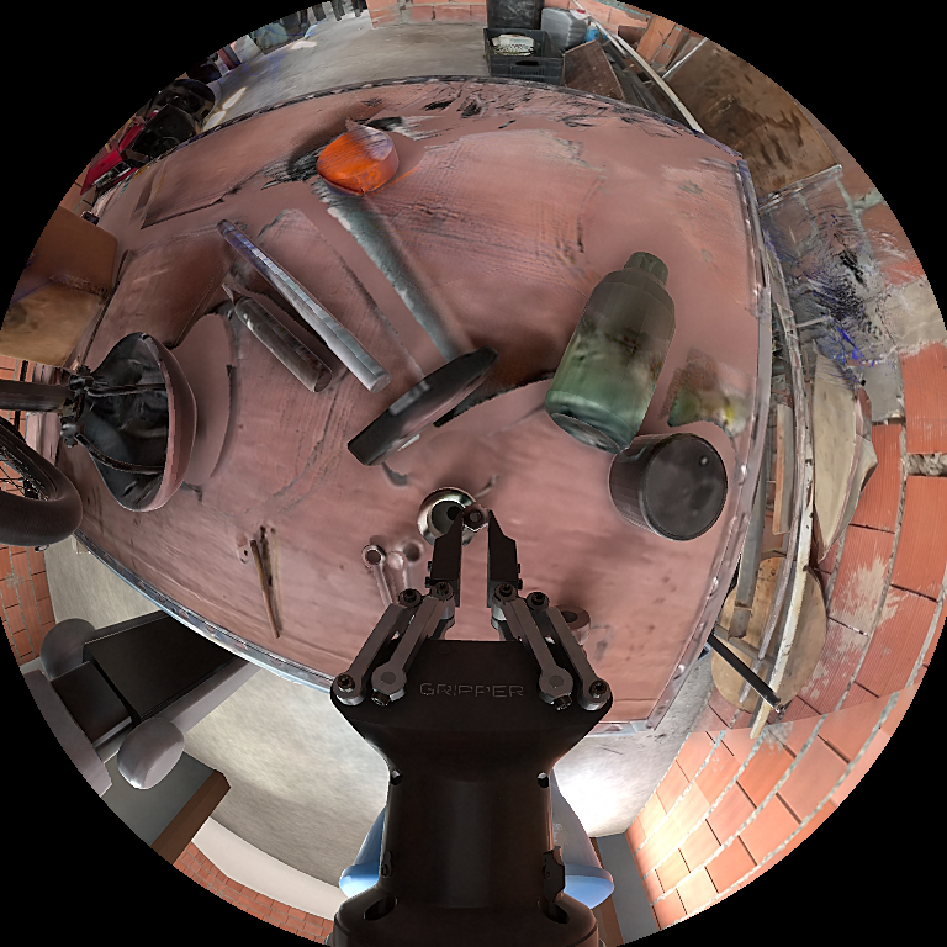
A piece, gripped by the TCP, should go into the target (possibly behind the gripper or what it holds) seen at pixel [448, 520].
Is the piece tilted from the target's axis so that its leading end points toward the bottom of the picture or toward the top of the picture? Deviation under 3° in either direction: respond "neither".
down
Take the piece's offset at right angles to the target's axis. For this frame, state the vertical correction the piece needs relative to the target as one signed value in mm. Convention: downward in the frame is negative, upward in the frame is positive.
-2.5 mm
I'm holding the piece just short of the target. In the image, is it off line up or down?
up
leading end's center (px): (475, 518)
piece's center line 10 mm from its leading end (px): (475, 516)
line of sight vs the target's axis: 12.0°
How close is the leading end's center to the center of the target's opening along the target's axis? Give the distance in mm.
Unclear when looking along the axis: roughly 0 to 13 mm. A side view would help.
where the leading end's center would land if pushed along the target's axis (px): (475, 516)
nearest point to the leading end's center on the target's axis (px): (447, 522)
